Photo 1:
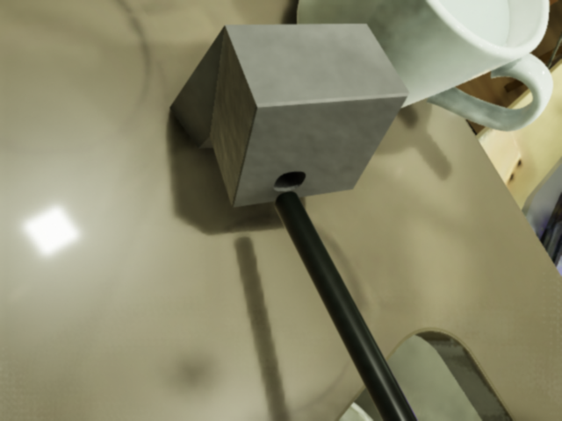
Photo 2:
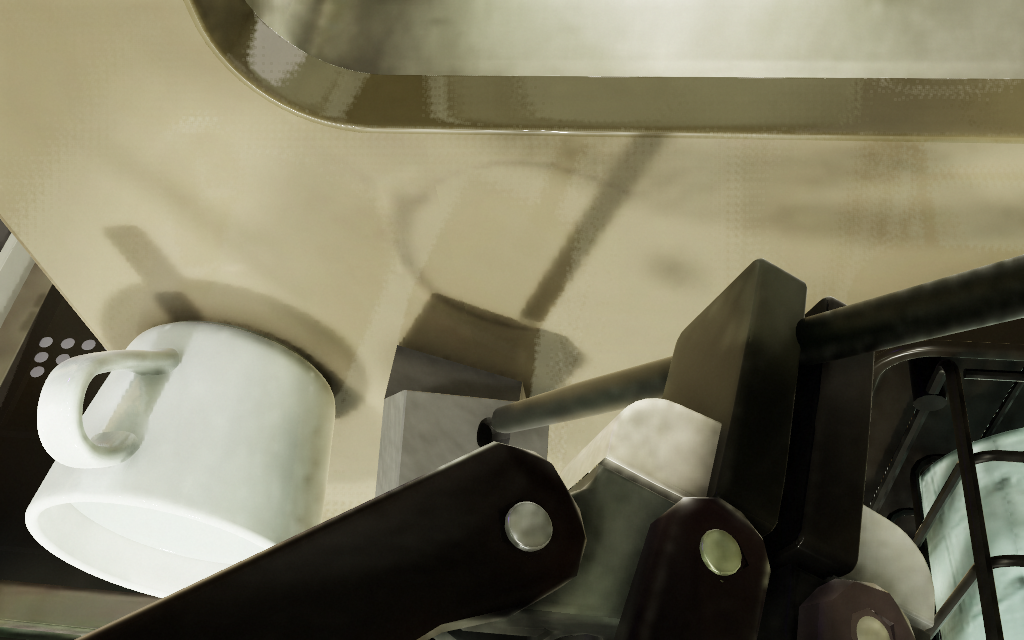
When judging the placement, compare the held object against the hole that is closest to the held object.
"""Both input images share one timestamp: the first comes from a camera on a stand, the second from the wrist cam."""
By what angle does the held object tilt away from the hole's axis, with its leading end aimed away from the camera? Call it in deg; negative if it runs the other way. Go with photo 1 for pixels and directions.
-1

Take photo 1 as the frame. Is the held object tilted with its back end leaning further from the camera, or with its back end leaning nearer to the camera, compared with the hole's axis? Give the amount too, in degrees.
1° further

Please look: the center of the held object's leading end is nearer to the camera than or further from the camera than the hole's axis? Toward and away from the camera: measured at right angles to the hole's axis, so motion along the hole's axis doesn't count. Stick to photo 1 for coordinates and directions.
Further

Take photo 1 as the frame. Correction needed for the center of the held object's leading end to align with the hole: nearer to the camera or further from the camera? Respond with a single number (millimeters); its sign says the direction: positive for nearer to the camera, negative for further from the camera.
3.2

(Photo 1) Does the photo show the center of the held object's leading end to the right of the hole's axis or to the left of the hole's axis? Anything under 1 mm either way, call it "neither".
Left

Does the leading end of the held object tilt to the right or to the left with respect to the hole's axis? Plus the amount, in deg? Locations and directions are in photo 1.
6° left

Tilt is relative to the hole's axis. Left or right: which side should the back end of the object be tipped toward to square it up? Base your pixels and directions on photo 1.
Left

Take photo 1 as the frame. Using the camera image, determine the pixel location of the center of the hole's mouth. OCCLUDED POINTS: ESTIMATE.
(289, 181)

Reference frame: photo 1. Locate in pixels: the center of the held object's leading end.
(283, 196)

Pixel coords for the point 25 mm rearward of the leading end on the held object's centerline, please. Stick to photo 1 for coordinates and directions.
(317, 262)

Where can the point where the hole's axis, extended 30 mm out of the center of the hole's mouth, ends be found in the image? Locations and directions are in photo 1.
(322, 264)

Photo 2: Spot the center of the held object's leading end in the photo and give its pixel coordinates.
(503, 420)

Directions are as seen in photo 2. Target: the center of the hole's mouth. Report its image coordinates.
(493, 434)

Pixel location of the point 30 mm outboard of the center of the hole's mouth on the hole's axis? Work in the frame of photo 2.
(527, 428)

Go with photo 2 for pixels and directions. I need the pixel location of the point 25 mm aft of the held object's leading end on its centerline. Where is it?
(523, 415)

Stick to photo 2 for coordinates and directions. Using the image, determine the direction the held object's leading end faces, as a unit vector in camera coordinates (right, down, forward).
[-0.23, 0.16, 0.96]

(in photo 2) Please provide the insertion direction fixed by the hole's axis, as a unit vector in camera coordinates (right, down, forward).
[-0.32, 0.17, 0.93]

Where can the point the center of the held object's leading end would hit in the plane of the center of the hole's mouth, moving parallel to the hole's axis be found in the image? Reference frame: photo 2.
(500, 420)

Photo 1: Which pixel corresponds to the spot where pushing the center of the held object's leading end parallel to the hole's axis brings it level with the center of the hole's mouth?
(281, 190)
